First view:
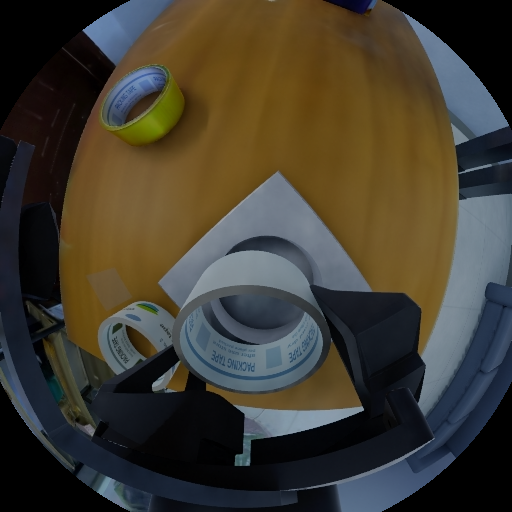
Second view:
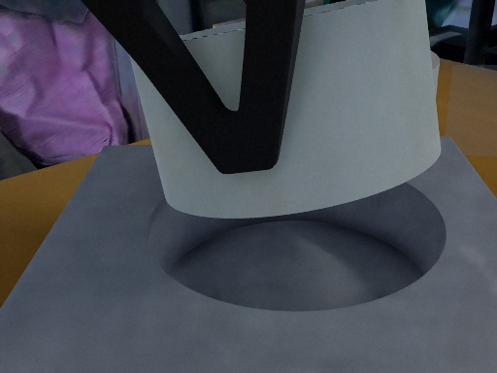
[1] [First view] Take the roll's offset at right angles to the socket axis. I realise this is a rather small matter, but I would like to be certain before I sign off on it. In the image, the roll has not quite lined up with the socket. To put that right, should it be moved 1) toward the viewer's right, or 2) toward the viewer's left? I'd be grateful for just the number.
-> 1

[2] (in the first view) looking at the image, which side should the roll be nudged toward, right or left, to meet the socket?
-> right

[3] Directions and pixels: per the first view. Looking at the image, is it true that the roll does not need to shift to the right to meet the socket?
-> No

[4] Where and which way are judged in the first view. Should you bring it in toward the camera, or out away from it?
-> In toward the camera

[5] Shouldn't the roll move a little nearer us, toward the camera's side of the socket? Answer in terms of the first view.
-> Yes

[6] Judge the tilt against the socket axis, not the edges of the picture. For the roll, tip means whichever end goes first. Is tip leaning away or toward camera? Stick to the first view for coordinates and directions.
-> toward

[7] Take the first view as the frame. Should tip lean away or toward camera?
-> away

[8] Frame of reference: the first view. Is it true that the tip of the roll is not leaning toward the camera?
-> No
